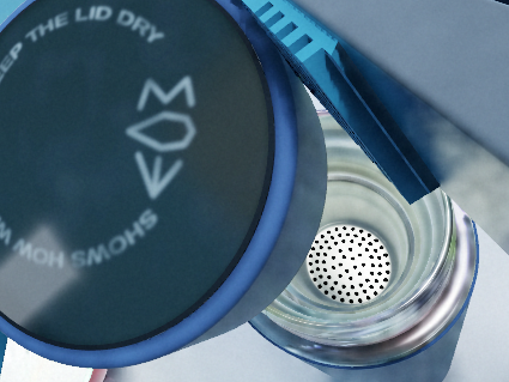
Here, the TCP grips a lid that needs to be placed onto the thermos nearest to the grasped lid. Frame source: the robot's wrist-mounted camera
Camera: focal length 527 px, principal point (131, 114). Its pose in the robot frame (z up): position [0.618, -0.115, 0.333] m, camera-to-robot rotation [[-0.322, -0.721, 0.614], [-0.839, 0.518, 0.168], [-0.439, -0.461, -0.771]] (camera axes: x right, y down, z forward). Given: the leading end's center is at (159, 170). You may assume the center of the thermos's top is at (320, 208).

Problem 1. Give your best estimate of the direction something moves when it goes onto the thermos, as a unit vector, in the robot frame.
[0.00, 0.00, -1.00]

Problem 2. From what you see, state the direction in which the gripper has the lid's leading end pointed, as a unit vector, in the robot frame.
[0.20, -0.13, -0.97]

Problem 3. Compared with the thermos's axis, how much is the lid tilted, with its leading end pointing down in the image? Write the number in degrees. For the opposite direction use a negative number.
-14

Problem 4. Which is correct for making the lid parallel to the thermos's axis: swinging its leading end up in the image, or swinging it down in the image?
Down

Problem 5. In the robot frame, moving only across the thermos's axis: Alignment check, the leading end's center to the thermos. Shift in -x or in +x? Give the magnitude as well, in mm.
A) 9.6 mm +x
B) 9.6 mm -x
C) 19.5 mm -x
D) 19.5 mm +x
B

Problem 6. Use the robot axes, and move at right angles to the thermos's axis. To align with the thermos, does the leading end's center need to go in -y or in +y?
-y

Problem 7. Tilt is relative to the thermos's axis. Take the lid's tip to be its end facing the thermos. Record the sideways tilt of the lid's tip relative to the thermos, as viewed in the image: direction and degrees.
Right, 3°

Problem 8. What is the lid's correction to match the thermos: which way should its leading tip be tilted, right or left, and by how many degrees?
Left, 3 degrees
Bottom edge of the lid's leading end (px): (183, 343)
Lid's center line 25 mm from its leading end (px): (92, 147)
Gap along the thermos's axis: 33.9 mm
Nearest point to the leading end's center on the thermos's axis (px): (289, 147)
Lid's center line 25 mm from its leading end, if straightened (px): (97, 111)
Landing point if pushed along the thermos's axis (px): (214, 222)
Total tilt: 14°
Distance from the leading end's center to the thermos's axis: 25.3 mm
